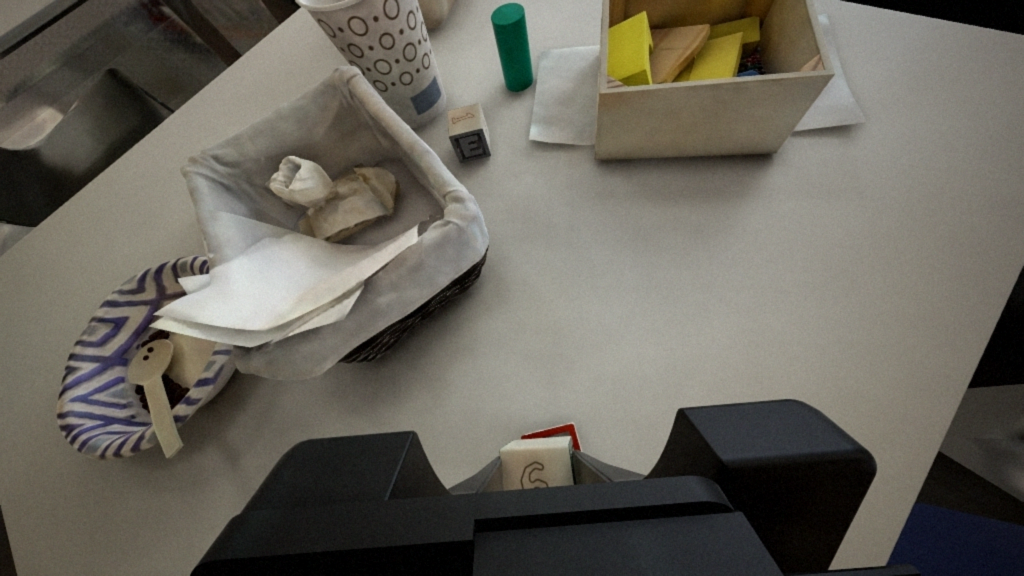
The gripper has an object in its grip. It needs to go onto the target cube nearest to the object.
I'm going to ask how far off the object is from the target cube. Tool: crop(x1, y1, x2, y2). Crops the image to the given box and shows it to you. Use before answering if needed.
crop(470, 390, 610, 530)
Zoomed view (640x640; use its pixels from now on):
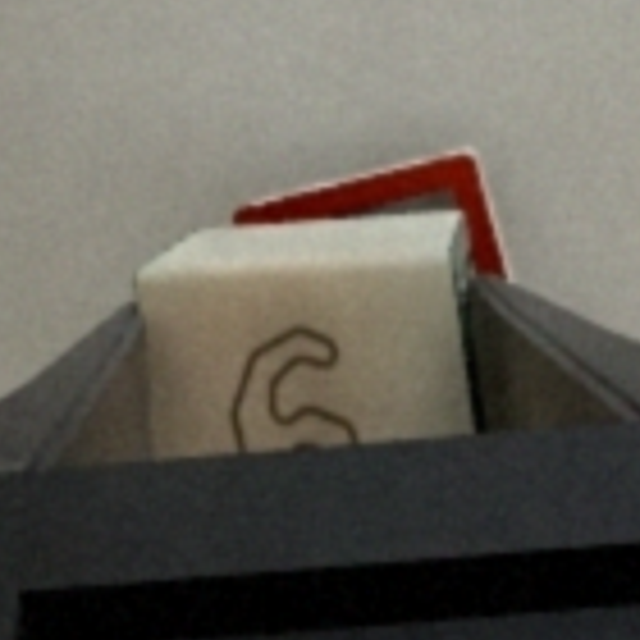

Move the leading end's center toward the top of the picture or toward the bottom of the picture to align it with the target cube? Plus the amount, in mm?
up, 3.9 mm

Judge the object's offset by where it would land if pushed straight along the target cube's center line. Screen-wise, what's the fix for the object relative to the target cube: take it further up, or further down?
Take it further up on the screen.

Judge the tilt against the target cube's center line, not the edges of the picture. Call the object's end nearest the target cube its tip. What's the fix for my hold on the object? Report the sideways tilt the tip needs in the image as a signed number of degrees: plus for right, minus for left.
-2°

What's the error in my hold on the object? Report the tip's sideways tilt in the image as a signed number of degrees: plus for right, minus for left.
2°

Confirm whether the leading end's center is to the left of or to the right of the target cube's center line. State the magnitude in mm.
left, 3.6 mm

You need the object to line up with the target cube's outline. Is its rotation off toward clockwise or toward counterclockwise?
It's off toward clockwise.

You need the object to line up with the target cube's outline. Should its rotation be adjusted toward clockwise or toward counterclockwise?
It should be adjusted toward counterclockwise.

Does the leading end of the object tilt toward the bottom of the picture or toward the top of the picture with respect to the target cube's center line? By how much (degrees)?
up, 4 deg

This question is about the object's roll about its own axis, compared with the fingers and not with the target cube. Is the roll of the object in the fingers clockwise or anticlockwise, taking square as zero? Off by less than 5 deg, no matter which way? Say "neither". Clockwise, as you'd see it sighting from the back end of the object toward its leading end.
neither

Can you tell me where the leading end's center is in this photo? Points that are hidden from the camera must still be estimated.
(347, 366)

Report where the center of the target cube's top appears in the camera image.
(384, 318)

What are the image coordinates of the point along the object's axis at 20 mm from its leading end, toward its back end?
(323, 413)

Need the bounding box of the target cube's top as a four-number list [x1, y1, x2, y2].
[228, 149, 553, 496]

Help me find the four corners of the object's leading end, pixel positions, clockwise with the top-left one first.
(199, 228), (466, 207), (510, 517), (226, 529)

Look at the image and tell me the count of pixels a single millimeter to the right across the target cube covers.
8.8

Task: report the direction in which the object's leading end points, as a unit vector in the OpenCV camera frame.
[0.21, 0.29, 0.93]

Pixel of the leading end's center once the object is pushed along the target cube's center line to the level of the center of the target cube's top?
(353, 356)
